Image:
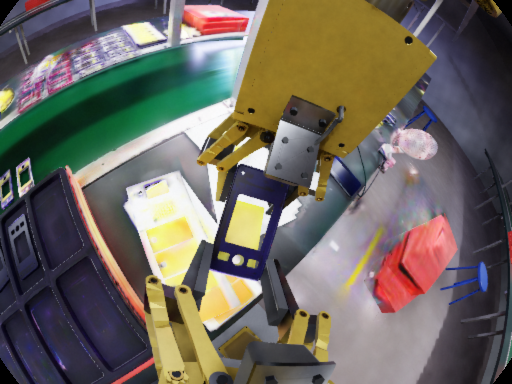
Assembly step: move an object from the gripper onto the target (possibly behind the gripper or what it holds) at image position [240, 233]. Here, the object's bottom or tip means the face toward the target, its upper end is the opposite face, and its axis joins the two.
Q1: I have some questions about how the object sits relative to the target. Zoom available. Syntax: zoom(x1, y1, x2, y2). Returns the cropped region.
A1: zoom(160, 140, 350, 330)
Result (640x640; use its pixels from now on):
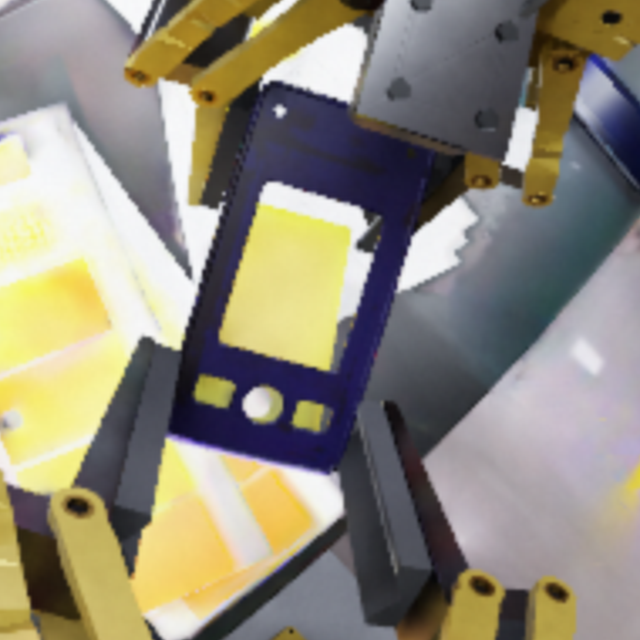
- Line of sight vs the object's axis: 11°
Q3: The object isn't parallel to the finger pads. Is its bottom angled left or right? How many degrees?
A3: Hard to tell from this view: probably between 25° left and 10° right. A closer look or another angle would help.
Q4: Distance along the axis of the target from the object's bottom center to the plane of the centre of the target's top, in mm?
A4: Can't tell exactly from this far: roughly 36 to 61 mm. A closer look would help.
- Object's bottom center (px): (297, 283)
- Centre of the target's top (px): (272, 315)
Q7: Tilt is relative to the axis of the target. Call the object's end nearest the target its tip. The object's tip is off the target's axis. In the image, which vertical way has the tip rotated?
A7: Up
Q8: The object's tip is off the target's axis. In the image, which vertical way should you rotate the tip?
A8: Down
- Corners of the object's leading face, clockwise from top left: (262, 77), (436, 135), (331, 472), (156, 429)
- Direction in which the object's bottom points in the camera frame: [-0.17, 0.02, 0.99]
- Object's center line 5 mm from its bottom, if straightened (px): (301, 277)
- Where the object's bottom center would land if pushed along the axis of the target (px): (267, 322)
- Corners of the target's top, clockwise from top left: (232, 194), (353, 227), (317, 446), (178, 415)
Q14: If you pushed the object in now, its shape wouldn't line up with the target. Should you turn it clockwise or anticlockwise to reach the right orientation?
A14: Turn it anticlockwise.
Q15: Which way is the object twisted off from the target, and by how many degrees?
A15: Clockwise, 2°
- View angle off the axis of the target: 20°
